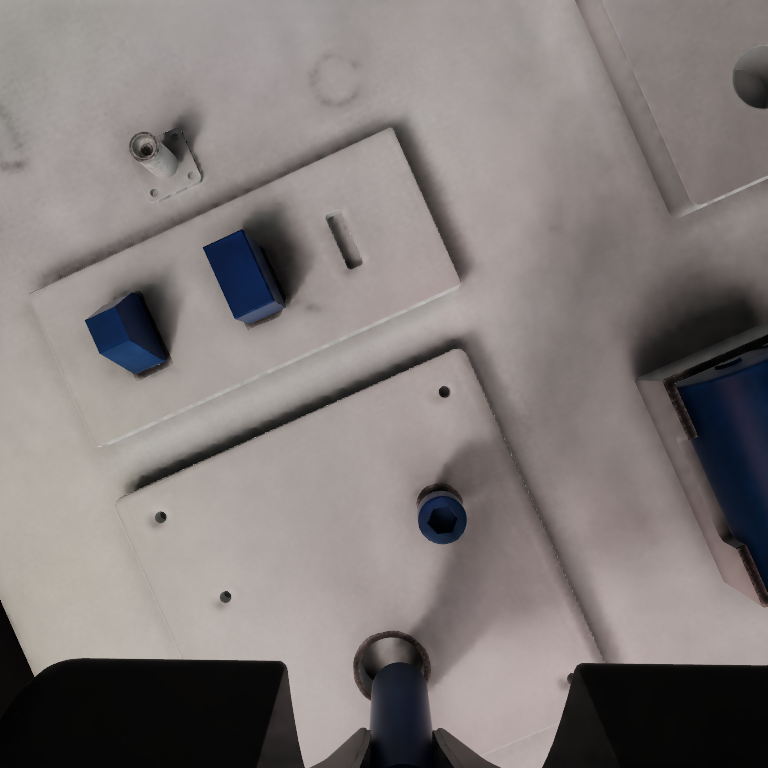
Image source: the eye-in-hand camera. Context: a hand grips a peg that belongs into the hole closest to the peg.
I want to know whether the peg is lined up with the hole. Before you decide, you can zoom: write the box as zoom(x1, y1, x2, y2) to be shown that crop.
zoom(300, 588, 480, 768)
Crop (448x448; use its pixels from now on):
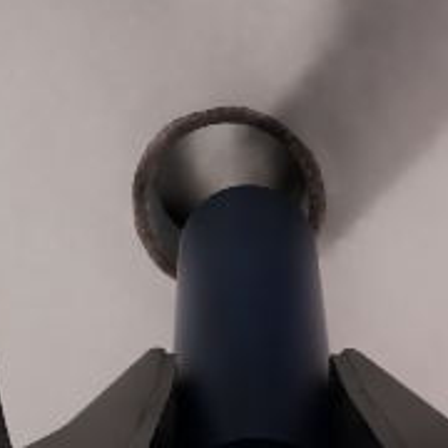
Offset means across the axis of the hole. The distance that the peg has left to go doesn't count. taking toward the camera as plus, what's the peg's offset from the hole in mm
-3.6 mm
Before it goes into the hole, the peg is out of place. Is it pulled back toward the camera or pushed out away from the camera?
Pushed out
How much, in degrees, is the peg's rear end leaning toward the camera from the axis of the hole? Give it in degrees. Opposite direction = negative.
+1
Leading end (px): (247, 252)
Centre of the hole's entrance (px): (229, 202)
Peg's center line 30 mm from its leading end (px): (252, 403)
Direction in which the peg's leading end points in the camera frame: [0.01, 0.01, 1.00]
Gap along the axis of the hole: 4.5 mm
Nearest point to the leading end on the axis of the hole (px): (229, 220)
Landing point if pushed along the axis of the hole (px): (247, 233)
